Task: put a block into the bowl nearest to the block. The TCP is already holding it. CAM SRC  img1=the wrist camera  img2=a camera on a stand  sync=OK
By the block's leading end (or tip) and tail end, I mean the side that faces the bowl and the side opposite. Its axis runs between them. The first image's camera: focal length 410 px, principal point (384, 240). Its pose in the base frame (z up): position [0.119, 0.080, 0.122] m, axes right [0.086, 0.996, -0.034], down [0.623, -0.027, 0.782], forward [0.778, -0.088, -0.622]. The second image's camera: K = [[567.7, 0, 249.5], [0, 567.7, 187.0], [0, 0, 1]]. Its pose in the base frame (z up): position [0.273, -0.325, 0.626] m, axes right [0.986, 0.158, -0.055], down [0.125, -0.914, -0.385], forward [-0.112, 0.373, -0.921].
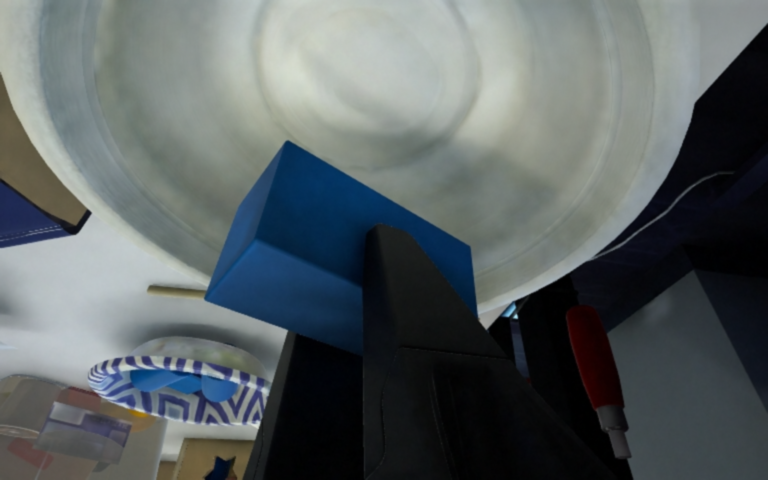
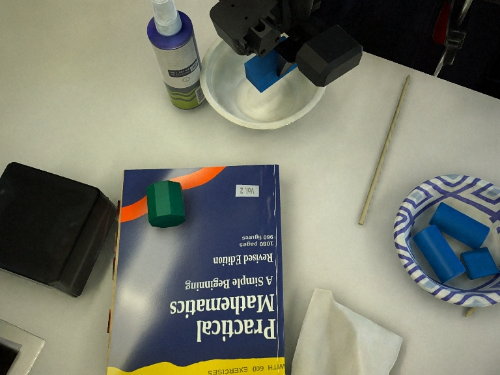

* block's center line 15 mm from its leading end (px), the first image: (354, 270)
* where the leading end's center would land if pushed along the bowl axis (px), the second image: (272, 72)
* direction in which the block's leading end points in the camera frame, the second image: [0.07, 0.37, 0.92]
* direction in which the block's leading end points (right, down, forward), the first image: [0.05, -0.77, 0.63]
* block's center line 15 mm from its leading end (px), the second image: (272, 64)
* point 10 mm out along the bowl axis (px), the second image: (263, 67)
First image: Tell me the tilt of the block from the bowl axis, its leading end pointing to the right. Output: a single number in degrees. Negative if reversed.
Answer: 1
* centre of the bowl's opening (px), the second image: (263, 71)
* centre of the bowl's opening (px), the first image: (352, 191)
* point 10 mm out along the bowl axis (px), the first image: (349, 219)
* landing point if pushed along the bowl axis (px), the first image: (359, 219)
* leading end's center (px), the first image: (359, 226)
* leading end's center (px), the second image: (272, 71)
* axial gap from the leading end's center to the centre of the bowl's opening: 2.6 mm
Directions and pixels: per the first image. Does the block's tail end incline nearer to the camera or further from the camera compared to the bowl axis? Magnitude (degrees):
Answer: nearer, 1°
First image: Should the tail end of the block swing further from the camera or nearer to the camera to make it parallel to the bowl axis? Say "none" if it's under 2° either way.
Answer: none
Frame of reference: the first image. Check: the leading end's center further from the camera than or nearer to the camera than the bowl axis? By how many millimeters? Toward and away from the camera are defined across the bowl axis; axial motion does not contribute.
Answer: further, 11.0 mm
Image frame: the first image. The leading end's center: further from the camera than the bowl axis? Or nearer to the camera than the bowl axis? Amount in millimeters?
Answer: further, 11.0 mm
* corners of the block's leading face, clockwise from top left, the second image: (245, 77), (284, 50), (299, 65), (260, 93)
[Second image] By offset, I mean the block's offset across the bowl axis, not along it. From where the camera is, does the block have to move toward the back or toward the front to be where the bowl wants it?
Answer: back
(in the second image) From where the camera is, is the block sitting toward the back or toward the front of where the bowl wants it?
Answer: front
